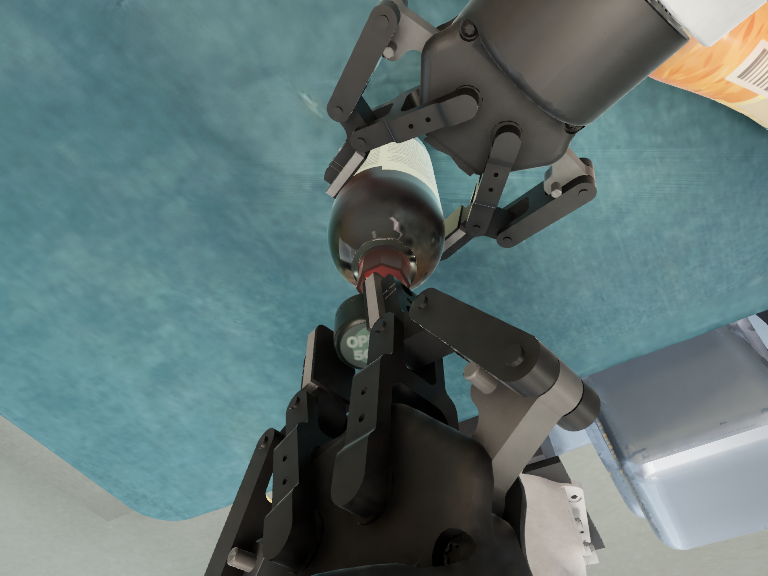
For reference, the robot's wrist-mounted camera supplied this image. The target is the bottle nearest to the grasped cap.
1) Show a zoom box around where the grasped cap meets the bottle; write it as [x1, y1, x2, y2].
[270, 230, 430, 390]
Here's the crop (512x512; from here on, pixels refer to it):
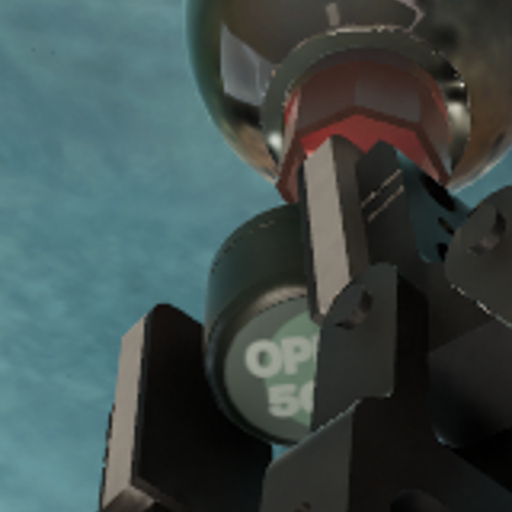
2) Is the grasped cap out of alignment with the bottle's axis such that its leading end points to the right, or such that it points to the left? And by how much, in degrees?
6.1° left
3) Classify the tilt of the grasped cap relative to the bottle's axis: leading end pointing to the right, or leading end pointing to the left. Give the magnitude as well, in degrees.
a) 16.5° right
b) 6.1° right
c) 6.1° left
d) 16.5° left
c
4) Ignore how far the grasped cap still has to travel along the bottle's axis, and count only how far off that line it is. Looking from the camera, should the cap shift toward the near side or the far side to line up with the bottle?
Near side
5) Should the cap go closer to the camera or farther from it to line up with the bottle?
Closer
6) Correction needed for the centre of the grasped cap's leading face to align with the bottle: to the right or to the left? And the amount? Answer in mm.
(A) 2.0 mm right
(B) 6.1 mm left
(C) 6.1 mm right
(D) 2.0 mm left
C
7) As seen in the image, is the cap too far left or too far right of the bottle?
Too far left
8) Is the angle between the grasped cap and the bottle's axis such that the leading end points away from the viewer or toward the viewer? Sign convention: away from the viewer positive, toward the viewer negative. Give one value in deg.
1.1
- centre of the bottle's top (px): (362, 182)
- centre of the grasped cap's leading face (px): (310, 289)
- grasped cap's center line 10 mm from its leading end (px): (314, 331)
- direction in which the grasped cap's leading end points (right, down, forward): [-0.08, -0.51, 0.86]
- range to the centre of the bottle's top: 20.7 cm
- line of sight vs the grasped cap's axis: 34.9°
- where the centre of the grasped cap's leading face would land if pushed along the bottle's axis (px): (313, 257)
